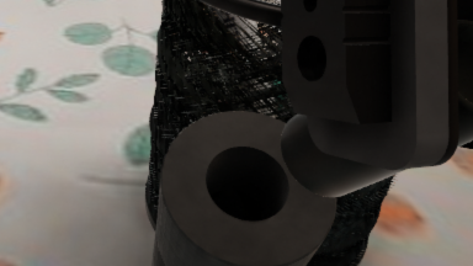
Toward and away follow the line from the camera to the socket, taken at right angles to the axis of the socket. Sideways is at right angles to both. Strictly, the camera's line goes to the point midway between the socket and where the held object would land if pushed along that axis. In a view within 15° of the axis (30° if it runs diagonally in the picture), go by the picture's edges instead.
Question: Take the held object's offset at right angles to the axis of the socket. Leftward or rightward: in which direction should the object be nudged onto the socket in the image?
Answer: Leftward
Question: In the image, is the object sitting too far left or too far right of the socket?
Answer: Right
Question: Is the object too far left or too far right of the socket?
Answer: right
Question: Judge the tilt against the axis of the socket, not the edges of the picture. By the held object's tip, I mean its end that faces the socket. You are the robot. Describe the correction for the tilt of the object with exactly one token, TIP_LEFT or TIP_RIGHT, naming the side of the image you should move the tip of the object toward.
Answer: TIP_RIGHT
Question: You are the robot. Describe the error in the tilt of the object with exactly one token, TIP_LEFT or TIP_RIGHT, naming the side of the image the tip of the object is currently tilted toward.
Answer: TIP_LEFT
